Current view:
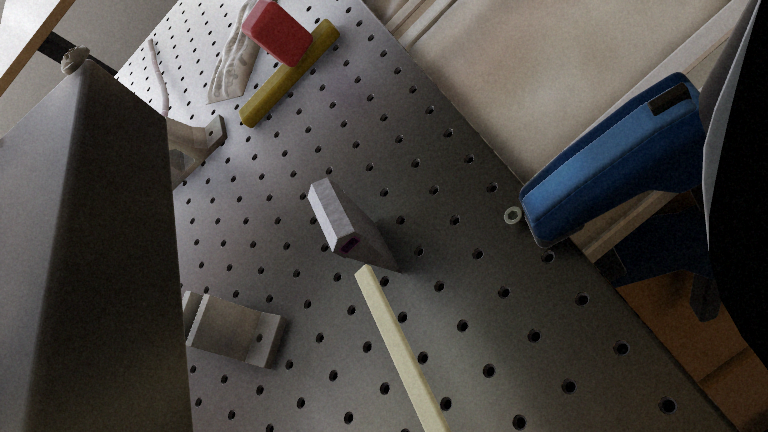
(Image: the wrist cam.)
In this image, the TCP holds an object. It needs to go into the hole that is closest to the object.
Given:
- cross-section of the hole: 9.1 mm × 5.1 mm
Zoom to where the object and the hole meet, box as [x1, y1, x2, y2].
[280, 190, 430, 340]
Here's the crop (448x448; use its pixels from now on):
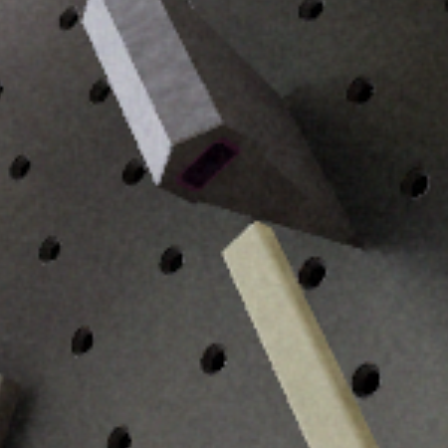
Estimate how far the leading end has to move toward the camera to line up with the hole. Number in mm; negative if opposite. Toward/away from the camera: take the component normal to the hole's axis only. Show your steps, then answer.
Leading end at (245, 238), hole at (208, 165)
Gap along the axis ≈ 21.2 mm
Pushed straight in, it lands at (199, 144)
Its miss has a component of 22.0 px toward the camera
Scale that way ≈ 4.21 px/mm
Offset = 22.0 / 4.21 = 5.2 mm
So: -5.2
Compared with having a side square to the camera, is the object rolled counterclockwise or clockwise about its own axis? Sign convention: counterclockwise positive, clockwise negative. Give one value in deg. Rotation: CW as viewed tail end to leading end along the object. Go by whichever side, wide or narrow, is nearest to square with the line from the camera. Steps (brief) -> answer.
Across its leading end, its midline runs from (227, 256) to (264, 221)
Square to the camera, that would run from (221, 250) to (270, 227)
So it's rolled about 27° counterclockwise
So: 27
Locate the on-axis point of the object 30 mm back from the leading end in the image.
(317, 391)
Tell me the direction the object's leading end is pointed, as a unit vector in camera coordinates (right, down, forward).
[-0.35, -0.63, 0.69]
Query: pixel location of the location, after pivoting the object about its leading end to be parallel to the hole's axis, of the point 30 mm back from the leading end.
(321, 392)
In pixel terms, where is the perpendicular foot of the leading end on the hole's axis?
(254, 259)
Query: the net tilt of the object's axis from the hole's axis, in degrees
1 deg
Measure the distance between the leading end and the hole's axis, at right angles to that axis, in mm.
5.2 mm
